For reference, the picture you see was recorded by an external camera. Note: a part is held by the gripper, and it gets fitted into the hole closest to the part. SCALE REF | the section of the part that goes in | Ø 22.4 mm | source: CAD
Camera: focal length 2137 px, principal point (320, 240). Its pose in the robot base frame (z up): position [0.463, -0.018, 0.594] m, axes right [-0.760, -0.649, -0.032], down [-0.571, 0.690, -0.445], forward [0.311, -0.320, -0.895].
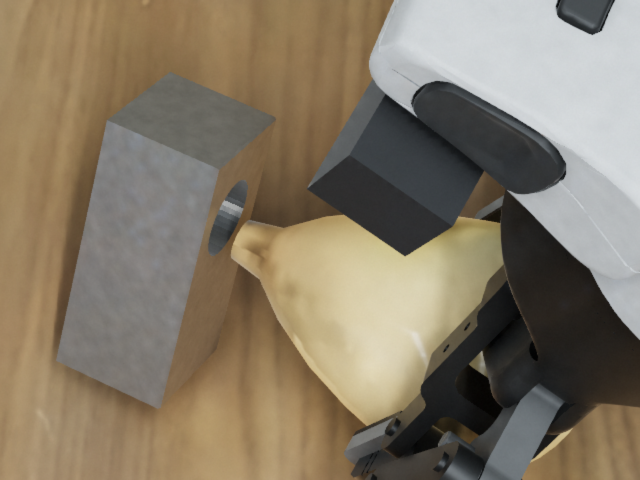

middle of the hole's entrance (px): (228, 217)
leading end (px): (238, 237)
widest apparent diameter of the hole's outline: 83 px
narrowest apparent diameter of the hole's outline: 22 px
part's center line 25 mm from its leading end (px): (316, 274)
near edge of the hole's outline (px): (217, 213)
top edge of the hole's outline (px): (245, 179)
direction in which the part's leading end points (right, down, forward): [-0.88, -0.41, 0.23]
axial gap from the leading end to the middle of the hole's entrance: 5 mm
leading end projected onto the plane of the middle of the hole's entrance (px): (222, 230)
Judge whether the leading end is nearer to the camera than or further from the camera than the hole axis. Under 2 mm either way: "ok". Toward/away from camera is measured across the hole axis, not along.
ok
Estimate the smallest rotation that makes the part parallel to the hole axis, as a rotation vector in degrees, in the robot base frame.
[0, 0, 1]
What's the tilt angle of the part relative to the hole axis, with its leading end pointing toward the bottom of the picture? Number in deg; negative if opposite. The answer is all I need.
-1.2
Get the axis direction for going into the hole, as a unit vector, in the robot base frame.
[0.97, 0.23, 0.00]
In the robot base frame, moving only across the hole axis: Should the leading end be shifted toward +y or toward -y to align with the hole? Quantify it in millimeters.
-y, 4 mm
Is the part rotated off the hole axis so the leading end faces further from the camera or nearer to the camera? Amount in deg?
further, 0.4°
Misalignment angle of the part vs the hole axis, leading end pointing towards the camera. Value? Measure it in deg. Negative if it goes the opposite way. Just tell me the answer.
-0.4
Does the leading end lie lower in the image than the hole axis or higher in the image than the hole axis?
lower
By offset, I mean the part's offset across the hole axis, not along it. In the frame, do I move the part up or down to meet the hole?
up
